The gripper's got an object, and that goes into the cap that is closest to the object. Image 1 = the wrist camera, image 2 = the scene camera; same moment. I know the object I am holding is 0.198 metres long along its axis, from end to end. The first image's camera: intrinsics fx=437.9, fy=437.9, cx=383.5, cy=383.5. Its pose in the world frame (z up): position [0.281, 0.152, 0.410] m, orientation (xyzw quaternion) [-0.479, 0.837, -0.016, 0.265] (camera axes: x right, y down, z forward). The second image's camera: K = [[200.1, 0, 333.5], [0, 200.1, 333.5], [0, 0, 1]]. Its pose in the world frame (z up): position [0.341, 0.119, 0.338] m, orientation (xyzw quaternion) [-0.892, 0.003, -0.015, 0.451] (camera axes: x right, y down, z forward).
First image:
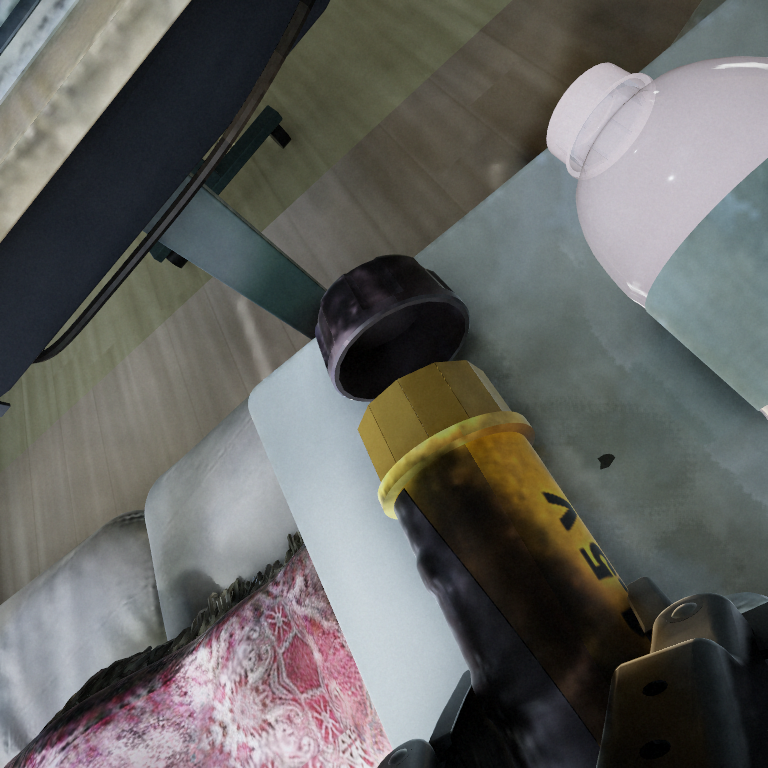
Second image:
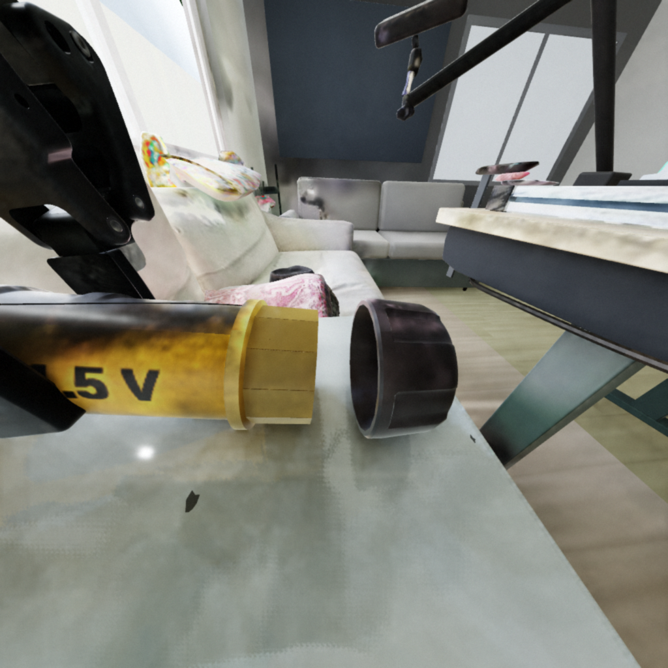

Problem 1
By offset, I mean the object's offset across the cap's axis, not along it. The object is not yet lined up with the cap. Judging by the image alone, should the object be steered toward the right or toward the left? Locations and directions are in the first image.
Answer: Toward the right
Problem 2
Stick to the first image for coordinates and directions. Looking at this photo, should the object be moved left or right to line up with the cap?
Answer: It should be moved right.
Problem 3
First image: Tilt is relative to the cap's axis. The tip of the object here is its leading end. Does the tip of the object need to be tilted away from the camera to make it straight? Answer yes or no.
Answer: no
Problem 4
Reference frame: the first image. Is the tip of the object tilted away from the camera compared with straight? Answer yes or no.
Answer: yes
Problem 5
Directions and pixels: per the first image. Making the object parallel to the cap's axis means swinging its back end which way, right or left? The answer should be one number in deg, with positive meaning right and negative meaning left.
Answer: 1
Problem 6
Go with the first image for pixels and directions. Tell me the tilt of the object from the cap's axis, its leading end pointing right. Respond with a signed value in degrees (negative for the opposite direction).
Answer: 1
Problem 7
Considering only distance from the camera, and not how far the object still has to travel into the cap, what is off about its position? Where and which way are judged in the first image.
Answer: It is too far from the camera
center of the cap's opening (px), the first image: [404, 355]
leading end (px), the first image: [422, 409]
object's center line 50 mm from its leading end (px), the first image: [504, 552]
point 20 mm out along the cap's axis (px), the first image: [432, 400]
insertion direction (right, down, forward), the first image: [-0.42, -0.76, 0.50]
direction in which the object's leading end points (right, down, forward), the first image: [-0.39, -0.73, 0.56]
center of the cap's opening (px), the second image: [359, 364]
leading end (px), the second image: [313, 364]
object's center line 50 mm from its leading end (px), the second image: [185, 358]
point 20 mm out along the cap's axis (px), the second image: [309, 364]
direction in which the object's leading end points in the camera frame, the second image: [0.99, 0.07, 0.13]
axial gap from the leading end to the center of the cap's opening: 1.83 cm
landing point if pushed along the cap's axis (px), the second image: [356, 364]
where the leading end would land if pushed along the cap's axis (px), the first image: [398, 368]
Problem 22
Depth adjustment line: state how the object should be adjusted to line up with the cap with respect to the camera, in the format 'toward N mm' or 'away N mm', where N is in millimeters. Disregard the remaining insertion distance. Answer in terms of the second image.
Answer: toward 6.8 mm
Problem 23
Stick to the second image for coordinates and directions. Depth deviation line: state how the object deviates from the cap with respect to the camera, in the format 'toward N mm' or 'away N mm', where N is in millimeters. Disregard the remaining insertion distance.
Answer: away 6.8 mm
